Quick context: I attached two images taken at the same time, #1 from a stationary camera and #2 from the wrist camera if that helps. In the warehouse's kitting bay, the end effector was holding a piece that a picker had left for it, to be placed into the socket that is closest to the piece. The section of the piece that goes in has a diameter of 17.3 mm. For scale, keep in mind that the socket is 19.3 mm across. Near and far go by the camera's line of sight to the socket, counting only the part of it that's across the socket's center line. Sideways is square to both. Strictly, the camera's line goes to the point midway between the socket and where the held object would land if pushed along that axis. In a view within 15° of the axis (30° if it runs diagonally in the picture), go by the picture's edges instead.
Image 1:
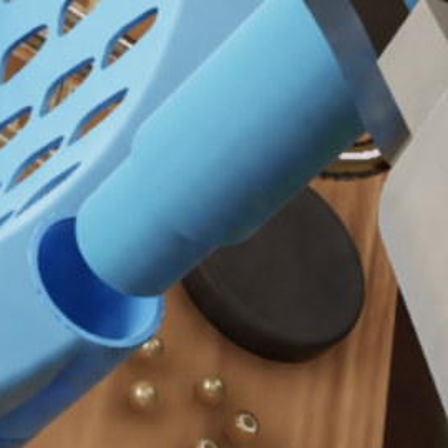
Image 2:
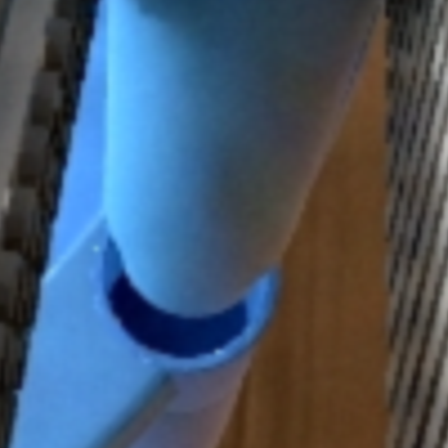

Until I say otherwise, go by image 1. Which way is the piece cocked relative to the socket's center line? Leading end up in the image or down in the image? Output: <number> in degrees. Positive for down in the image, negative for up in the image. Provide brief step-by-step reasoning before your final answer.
Leading end at (125, 246)
30 mm back along its center line: (243, 135)
If it were straight, that would be at (243, 136)
The difference has a component of 0.8 px up in the image
At about 7.5 px/mm, that's 0.8 / 7.5 = 0.1 mm
Its tail end leans asin(0.1 / 30) = 0° that way
Answer: 0
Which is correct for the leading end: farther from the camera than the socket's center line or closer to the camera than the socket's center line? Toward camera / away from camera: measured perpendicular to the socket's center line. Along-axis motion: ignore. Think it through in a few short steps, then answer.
Image 1: leading end at (125, 246), socket at (98, 278)
Image 2: leading end at (193, 243), socket at (185, 272)
Let g be the gap along the axis, d the offset away from image 1's camera, and s the offset downward in image 1
s ≈ -0.5 mm
In image 1 it looks 5.9 mm out along the axis: 0.71 g + 0.7 d = 5.9
In image 2 it looks 3.5 mm out along the axis: 0.24 g + 0.89 d - 0.39 s = 3.5
Solving: g = 6.3 mm, d = 2.0 mm
Answer: farther
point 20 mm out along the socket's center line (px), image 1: (173, 207)
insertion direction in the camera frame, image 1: [-0.57, 0.46, 0.68]
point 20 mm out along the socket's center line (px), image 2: (194, 228)
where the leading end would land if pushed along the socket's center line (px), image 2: (190, 257)
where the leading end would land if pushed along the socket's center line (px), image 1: (102, 268)
